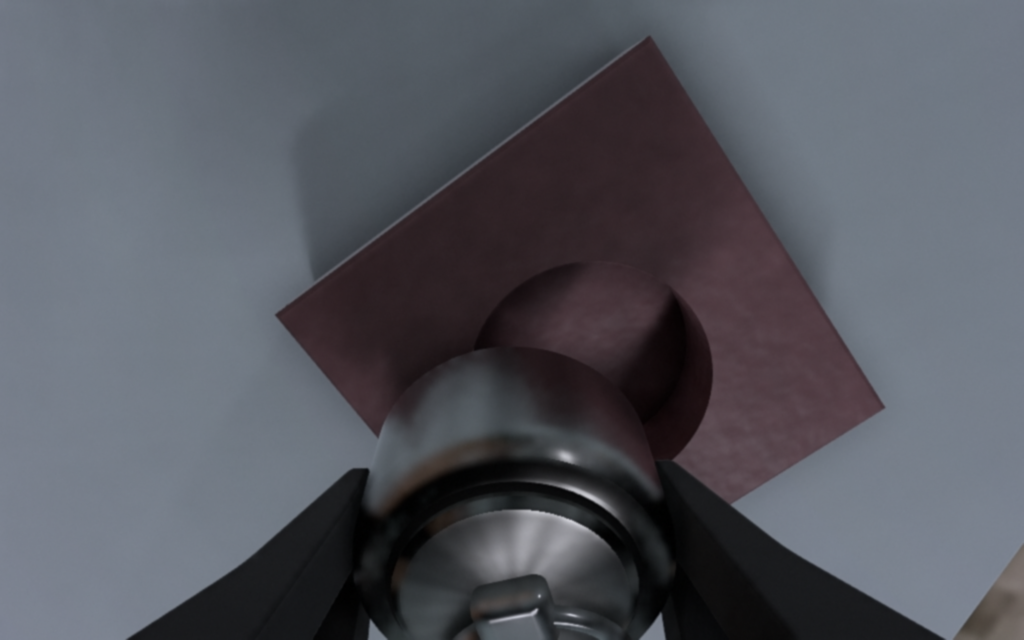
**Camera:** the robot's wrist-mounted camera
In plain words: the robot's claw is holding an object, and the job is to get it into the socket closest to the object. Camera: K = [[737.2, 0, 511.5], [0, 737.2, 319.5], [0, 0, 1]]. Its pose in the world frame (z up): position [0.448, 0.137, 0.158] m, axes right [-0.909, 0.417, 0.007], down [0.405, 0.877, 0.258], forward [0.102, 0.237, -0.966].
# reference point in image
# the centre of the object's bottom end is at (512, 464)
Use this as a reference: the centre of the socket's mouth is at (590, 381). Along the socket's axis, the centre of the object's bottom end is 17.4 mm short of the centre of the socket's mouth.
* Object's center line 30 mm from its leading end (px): (515, 604)
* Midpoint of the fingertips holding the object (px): (512, 494)
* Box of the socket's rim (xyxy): [469, 261, 712, 491]
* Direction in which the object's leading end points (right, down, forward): [-0.01, -0.41, 0.91]
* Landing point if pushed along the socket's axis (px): (511, 423)
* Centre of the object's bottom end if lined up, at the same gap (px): (602, 417)

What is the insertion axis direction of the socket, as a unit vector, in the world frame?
[0.00, 0.00, -1.00]

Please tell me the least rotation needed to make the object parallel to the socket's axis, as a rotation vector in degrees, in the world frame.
[9, -4, 0]

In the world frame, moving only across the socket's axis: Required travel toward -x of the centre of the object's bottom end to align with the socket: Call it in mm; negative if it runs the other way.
+17

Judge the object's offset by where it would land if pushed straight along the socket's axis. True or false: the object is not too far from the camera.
False

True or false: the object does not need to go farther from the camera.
True

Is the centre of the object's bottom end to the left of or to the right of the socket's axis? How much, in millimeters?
Left, 16 mm

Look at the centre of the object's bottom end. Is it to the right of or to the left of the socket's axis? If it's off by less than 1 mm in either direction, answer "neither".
Left

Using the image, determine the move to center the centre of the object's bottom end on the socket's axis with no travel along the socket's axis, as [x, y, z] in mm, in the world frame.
[-16.7, -1.4, 0.0]

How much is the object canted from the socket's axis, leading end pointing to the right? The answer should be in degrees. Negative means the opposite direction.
+1

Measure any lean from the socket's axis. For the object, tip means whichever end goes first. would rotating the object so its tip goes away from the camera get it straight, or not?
yes

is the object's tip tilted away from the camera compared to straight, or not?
no
